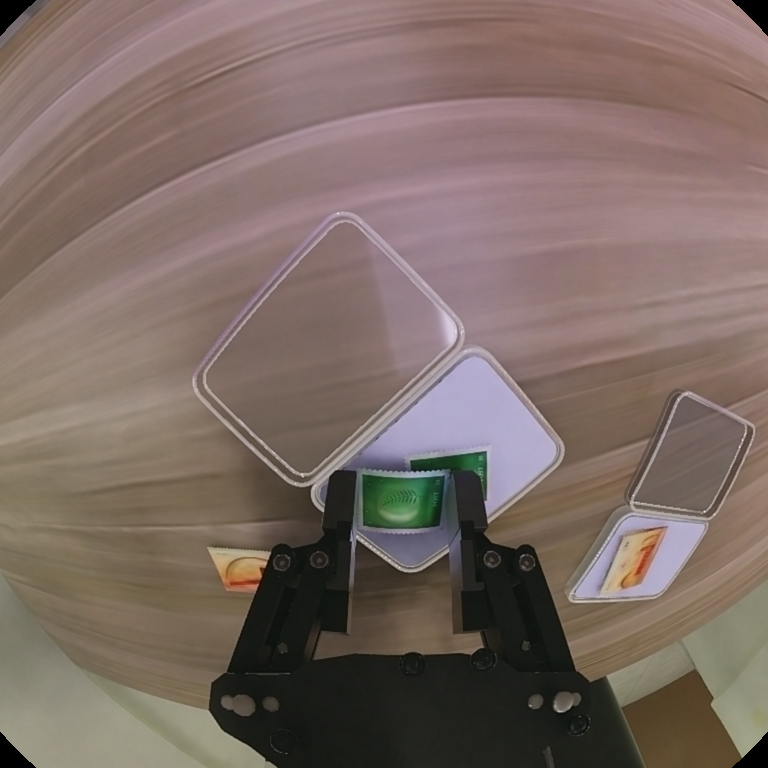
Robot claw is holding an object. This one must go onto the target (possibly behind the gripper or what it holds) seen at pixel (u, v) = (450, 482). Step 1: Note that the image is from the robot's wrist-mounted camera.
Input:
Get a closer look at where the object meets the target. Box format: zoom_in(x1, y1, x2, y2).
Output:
zoom_in(260, 350, 560, 650)
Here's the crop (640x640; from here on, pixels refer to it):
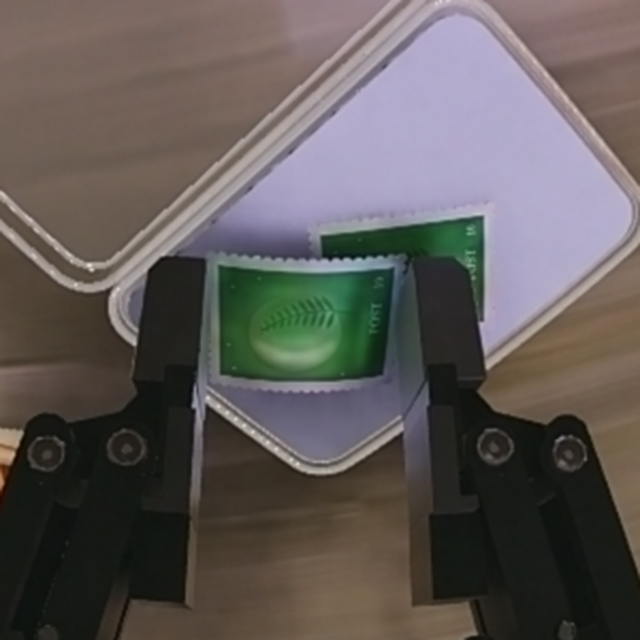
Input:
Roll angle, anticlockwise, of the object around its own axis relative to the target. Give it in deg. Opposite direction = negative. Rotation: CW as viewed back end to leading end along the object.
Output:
-8
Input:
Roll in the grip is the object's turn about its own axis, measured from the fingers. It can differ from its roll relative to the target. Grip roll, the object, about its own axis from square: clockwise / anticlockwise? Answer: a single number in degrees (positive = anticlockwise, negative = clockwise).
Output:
0
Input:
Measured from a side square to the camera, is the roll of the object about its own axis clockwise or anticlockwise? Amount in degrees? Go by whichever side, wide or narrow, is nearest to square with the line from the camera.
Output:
Clockwise, 4 deg
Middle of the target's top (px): [405, 281]
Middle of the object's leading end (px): [304, 321]
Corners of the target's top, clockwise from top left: [306, 224], [495, 201], [493, 331], [320, 353]
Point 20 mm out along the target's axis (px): [425, 353]
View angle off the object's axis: 34 deg
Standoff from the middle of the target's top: 6.7 mm
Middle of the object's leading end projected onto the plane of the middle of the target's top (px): [302, 299]
